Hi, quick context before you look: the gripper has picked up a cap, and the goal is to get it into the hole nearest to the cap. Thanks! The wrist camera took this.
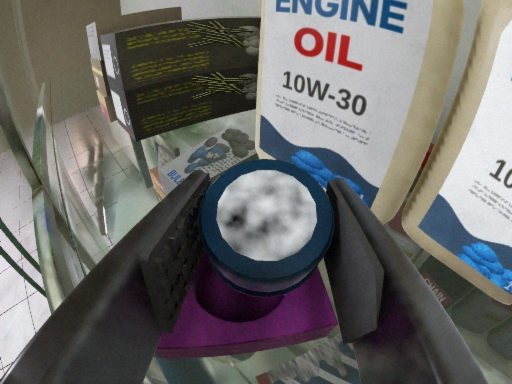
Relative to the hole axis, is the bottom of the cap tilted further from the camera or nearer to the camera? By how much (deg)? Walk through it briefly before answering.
If it were straight, the cap would be seen about 37° from end-on
It's seen about 19° from end-on
Its upper end leans 37 - 19 = 18° nearer to the camera, so its bottom points further from the camera
Final answer: 18° further
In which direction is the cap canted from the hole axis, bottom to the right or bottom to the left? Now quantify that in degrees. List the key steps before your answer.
Bottom at (264, 240)
20 mm back along its center line: (266, 219)
If it were straight, that would be at (268, 201)
The difference has a component of 2.1 px to the left
At about 3.33 px/mm, that's 2.1 / 3.33 = 0.6 mm
Its upper end leans asin(0.6 / 20) = 2° that way, so its bottom points to the right
Final answer: 2° right
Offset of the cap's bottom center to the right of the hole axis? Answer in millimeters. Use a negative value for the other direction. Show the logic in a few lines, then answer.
Bottom at (264, 240), hole at (239, 275)
Gap along the axis ≈ 24.5 mm
Pushed straight in, it lands at (261, 273)
Its miss has a component of 22.7 px to the right
Scale that way ≈ 2.27 px/mm
Offset = 22.7 / 2.27 = 10.0 mm
Final answer: 10.0
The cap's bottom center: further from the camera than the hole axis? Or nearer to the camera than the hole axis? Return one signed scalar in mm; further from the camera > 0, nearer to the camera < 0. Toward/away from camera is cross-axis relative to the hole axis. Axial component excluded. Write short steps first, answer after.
Bottom at (264, 240), hole at (239, 275)
Gap along the axis ≈ 24.5 mm
Pushed straight in, it lands at (261, 273)
Its miss has a component of 2.2 px further from the camera
Scale that way ≈ 1.95 px/mm
Offset = 2.2 / 1.95 = 1.1 mm
Final answer: 1.1
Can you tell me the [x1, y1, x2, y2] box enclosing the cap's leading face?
[207, 191, 320, 298]
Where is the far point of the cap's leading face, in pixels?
(264, 191)
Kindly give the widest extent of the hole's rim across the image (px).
100
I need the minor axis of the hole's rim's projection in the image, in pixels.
86
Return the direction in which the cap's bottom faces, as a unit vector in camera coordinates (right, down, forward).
[0.01, 0.50, 0.87]
